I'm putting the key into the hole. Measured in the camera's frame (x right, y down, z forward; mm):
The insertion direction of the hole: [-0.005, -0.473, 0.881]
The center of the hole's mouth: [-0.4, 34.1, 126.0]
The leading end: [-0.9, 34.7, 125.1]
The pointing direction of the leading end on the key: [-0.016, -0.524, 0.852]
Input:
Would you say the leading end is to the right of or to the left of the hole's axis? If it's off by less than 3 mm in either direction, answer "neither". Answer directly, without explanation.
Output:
neither
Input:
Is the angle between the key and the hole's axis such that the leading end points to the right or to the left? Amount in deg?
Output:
1° left
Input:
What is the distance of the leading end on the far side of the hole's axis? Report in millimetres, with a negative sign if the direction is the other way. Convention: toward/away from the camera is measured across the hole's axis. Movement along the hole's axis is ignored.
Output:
0
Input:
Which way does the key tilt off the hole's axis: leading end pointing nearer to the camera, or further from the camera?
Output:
nearer
